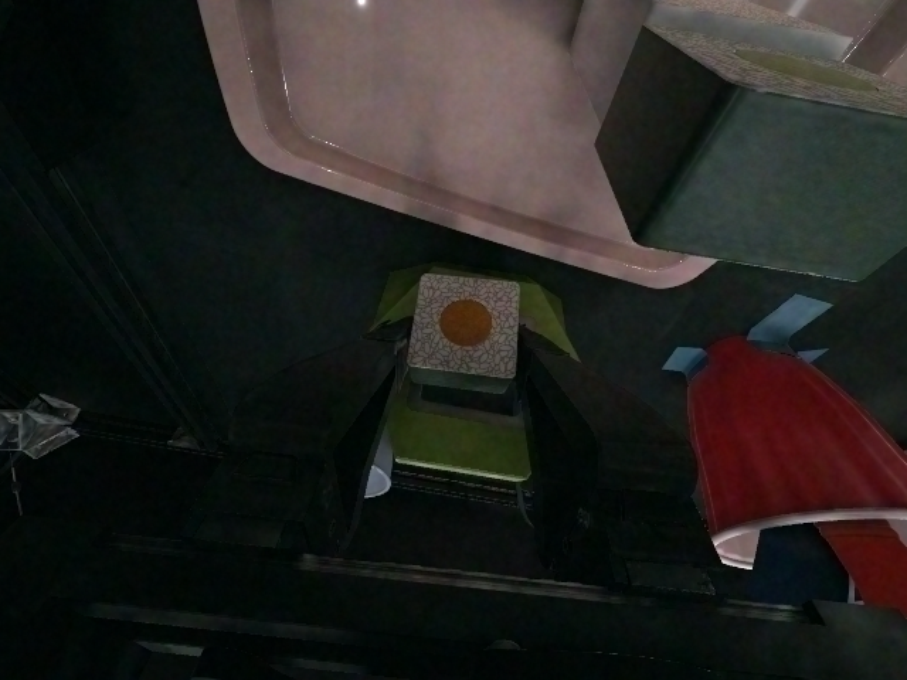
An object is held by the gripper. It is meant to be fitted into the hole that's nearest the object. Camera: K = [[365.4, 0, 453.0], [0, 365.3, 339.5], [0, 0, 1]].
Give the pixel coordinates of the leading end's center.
(462, 344)
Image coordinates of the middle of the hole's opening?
(475, 360)
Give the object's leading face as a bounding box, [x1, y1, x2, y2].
[410, 298, 510, 394]
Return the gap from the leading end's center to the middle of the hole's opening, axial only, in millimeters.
8.4 mm
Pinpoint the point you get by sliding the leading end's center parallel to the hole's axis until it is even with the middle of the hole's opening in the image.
(460, 351)
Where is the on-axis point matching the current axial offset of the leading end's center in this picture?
(478, 353)
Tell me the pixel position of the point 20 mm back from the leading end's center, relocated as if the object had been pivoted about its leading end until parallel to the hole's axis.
(469, 323)
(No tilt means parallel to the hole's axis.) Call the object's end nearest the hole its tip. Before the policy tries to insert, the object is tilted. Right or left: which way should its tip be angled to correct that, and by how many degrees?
Left, 3.4 degrees
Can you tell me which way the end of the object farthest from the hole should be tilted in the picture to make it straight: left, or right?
Right
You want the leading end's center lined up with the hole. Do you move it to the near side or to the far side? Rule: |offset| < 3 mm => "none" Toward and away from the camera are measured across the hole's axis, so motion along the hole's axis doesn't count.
none
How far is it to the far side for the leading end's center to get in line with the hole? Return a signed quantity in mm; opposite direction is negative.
-1.6
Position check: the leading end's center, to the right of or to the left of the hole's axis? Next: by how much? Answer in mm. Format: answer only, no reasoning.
Left, 7.3 mm
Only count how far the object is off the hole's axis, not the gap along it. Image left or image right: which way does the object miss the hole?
Image left
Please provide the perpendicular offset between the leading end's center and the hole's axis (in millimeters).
7.4 mm
